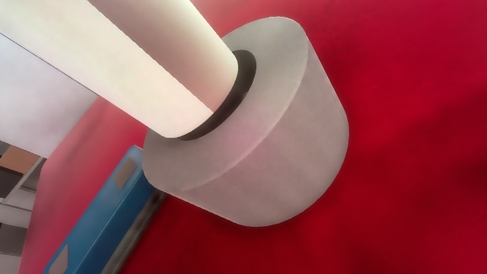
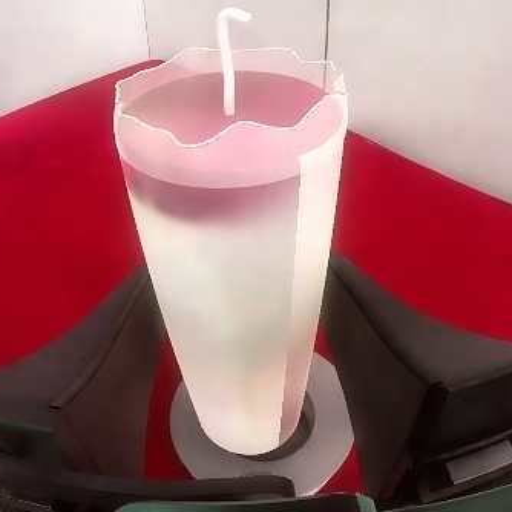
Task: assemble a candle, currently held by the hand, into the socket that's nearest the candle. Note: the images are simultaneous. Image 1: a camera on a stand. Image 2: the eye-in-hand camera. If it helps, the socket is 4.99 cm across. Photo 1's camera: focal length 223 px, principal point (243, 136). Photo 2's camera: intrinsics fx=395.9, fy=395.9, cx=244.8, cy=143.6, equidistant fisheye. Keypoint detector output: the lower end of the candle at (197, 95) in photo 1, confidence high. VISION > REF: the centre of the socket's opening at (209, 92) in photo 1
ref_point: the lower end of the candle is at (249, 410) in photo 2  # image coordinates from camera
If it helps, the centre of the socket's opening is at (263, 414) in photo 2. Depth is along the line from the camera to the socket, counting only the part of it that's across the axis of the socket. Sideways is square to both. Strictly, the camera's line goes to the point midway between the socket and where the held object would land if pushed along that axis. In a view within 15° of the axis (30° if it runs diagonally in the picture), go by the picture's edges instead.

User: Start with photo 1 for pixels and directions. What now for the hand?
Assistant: Move the candle 4.5 mm up in the image and 5.8 mm closer to the camera. Then guide it straight in.
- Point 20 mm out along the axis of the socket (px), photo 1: (174, 59)
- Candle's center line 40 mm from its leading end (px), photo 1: (116, 21)
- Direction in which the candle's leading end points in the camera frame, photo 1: [0.59, 0.53, 0.61]
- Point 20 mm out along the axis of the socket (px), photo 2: (263, 400)
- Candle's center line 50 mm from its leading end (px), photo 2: (246, 364)
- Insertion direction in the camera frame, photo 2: [0.03, 0.85, 0.52]
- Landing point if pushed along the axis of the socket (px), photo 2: (249, 410)
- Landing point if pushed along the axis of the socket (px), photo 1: (198, 96)
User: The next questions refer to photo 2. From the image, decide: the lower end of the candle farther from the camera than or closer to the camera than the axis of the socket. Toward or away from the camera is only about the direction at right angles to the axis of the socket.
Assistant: Farther
